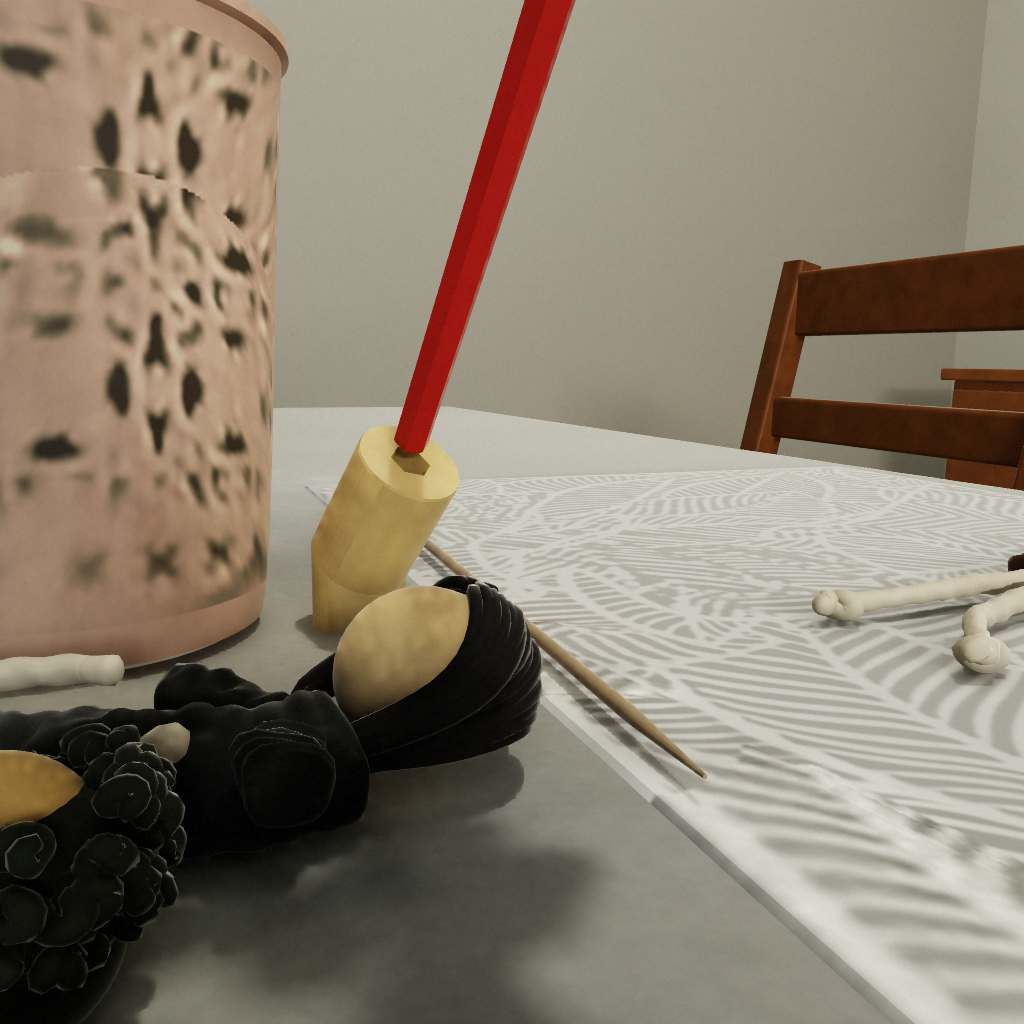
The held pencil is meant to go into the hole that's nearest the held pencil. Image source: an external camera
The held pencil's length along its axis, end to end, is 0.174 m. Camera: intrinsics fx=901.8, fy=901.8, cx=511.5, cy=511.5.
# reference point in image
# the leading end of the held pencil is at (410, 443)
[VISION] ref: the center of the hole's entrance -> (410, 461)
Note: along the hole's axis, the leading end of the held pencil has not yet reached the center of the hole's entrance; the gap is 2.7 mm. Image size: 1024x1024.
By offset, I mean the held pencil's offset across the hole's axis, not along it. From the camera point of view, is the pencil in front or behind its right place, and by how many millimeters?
Behind, 2 mm
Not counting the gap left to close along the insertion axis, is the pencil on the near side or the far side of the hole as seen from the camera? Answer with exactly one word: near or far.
far
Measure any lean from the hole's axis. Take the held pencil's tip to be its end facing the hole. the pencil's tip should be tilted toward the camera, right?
yes
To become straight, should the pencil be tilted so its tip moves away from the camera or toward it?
It should be tilted so its tip moves toward the camera.
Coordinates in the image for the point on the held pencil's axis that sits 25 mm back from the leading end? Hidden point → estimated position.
(441, 345)
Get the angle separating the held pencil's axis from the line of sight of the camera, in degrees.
50
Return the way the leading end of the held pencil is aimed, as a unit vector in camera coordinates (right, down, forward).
[-0.31, 0.68, 0.66]
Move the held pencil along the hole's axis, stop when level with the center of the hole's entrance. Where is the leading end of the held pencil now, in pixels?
(405, 453)
